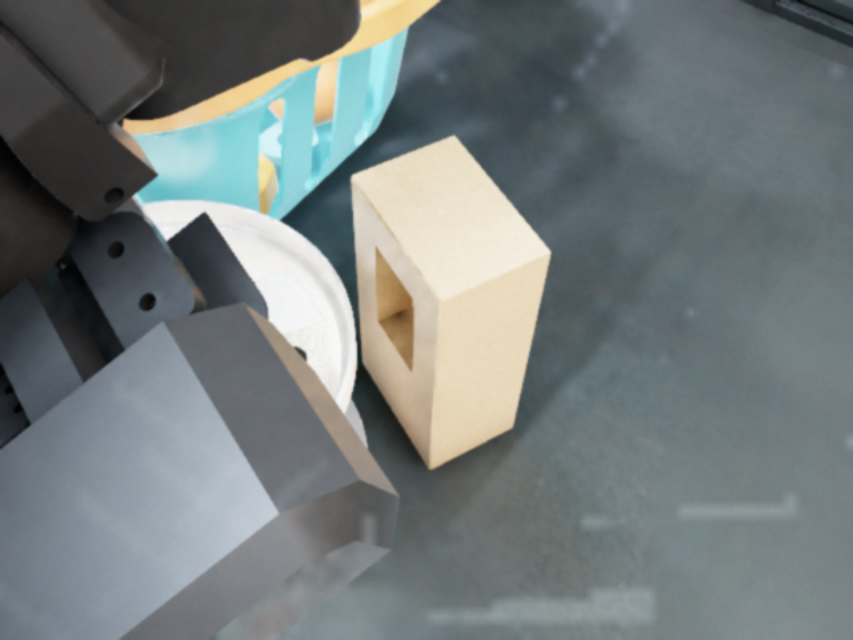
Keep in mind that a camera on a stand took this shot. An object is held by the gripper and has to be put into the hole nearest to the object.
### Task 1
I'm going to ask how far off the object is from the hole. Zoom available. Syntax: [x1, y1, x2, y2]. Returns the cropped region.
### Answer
[220, 150, 480, 410]
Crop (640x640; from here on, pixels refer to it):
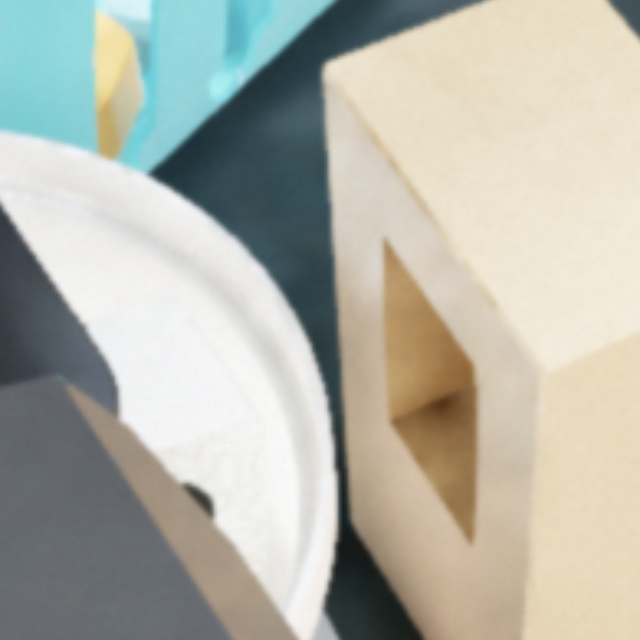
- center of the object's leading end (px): (225, 459)
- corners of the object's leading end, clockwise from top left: (181, 291), (265, 412), (267, 618), (191, 499)
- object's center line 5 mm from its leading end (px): (186, 473)
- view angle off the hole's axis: 74°
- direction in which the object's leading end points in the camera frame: [0.86, -0.33, 0.39]
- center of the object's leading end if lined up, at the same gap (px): (239, 482)
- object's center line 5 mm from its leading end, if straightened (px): (186, 476)
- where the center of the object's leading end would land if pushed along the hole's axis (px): (414, 376)
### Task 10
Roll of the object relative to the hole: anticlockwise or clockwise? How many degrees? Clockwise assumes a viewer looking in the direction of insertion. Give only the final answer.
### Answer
anticlockwise, 6°
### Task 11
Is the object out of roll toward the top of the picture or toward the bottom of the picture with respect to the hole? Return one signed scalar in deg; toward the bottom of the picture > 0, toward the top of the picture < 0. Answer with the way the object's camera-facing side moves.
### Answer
-6
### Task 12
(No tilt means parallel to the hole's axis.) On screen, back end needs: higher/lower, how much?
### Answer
Lower, 3°
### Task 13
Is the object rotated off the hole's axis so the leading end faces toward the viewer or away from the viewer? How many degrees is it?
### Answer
away, 6°
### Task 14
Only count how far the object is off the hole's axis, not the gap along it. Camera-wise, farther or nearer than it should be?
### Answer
Farther
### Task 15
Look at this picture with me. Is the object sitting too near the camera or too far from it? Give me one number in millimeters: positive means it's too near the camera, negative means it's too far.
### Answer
-2.2 mm
